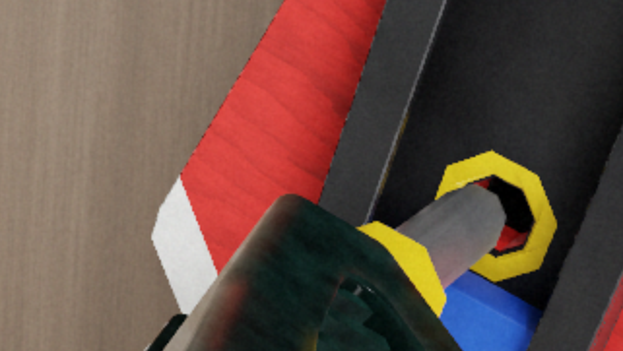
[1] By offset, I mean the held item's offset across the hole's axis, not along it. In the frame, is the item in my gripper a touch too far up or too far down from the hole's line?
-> up
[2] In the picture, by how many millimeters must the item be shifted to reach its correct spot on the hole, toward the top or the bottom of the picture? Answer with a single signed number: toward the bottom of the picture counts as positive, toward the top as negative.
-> +4 mm
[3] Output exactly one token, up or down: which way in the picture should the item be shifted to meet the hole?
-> down
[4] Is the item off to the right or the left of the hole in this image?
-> The right
